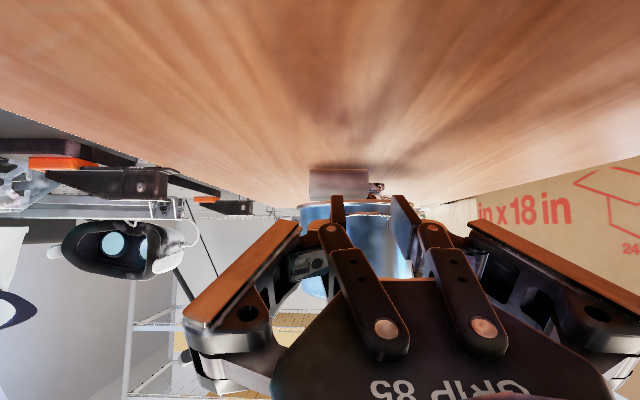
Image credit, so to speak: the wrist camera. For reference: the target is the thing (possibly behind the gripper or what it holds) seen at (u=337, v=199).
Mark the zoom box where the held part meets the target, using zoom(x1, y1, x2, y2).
zoom(260, 90, 460, 290)
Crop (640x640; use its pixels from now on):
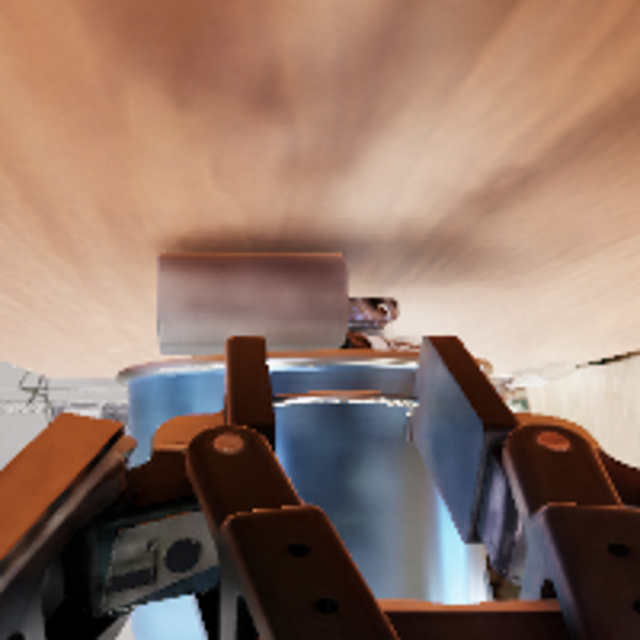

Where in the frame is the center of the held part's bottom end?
(299, 371)

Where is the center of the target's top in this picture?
(247, 351)

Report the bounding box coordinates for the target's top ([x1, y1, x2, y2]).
[155, 344, 347, 357]

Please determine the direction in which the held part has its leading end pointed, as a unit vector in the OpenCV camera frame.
[-0.01, -0.99, 0.12]

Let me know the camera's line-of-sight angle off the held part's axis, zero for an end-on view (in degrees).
85°

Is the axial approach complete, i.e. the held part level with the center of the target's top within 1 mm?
No

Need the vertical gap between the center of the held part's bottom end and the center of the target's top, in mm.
5.2 mm

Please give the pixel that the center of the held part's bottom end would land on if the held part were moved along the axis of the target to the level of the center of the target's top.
(299, 351)

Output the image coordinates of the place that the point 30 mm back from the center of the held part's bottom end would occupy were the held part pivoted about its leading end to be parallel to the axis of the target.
(300, 485)
